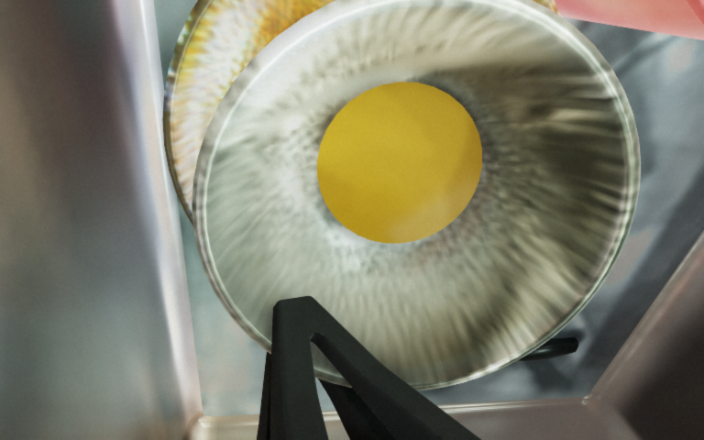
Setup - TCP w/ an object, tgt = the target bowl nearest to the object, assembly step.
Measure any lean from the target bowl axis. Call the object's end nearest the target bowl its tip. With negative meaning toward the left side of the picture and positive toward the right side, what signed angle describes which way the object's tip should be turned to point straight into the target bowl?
-6°
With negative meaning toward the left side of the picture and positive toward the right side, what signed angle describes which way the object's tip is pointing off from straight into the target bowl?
+6°
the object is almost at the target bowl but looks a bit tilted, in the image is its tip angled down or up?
its tip is angled down.
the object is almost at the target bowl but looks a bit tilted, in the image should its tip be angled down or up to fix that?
its tip should be angled up.
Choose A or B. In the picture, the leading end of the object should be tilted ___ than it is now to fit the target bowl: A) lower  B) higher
B
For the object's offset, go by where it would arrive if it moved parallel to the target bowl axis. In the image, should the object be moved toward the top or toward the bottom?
Top
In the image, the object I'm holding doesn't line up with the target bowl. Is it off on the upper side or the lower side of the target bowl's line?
lower
